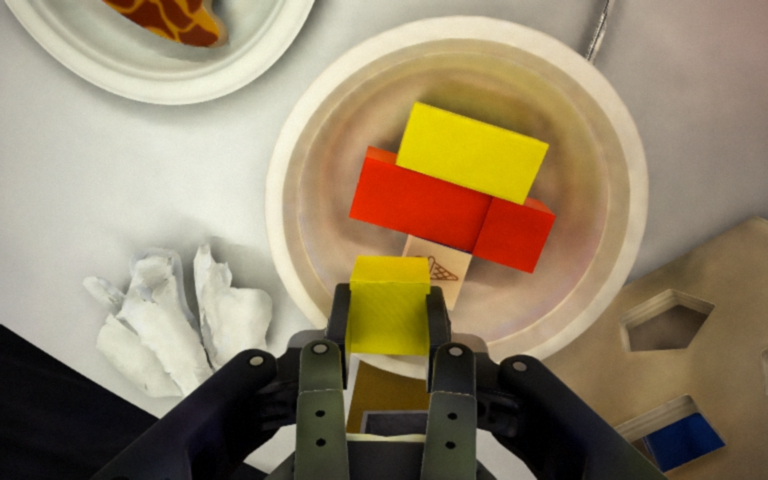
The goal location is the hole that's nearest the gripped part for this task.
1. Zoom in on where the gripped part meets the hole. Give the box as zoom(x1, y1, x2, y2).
zoom(240, 120, 600, 480)
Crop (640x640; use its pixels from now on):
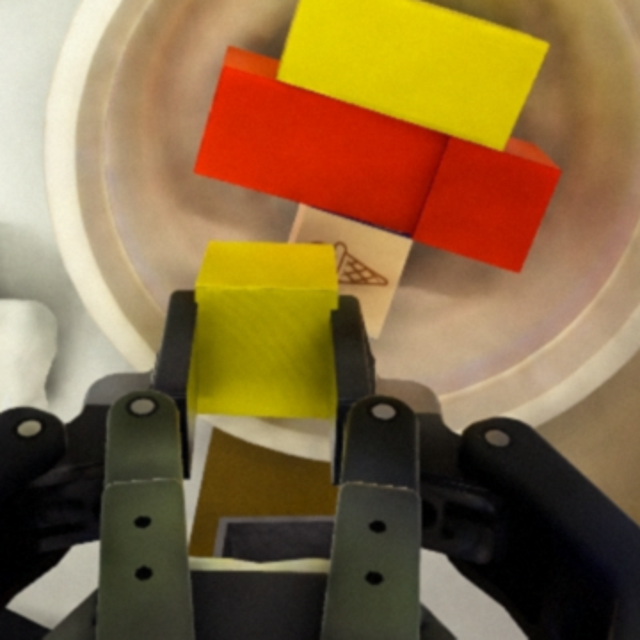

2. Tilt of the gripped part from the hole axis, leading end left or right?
left

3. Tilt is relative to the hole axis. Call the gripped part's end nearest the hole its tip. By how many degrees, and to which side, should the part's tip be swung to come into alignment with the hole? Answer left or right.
5 degrees, right

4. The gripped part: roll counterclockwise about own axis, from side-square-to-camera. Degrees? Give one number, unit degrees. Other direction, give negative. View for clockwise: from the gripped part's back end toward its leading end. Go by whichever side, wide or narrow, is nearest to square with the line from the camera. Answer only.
-2

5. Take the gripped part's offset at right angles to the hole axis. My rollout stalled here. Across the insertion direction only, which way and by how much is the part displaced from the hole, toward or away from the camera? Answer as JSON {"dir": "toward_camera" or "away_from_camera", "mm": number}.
{"dir": "toward_camera", "mm": 4.1}

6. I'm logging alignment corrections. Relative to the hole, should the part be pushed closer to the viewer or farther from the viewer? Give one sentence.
It should be pushed farther from the viewer.

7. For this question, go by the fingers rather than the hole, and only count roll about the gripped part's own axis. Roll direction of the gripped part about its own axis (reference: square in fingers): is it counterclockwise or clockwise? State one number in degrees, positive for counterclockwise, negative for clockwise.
-2

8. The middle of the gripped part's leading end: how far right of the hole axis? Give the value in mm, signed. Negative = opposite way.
-0.3

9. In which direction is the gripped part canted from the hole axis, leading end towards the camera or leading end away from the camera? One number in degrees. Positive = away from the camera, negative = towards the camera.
-3

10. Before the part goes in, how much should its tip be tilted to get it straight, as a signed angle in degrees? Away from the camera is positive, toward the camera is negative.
+3°

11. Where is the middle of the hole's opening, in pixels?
[281, 563]

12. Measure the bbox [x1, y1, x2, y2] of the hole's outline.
[213, 521, 345, 610]

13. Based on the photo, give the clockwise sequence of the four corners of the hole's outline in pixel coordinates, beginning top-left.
[226, 522], [343, 521], [345, 610], [213, 610]

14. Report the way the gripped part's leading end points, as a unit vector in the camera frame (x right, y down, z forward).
[-0.02, 0.96, 0.29]

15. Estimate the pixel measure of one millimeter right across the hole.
3.9

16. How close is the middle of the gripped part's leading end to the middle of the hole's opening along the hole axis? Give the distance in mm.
55.1 mm

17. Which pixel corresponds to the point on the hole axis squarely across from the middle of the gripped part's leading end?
[266, 376]

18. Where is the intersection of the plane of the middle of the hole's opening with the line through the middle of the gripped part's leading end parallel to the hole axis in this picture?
[281, 574]
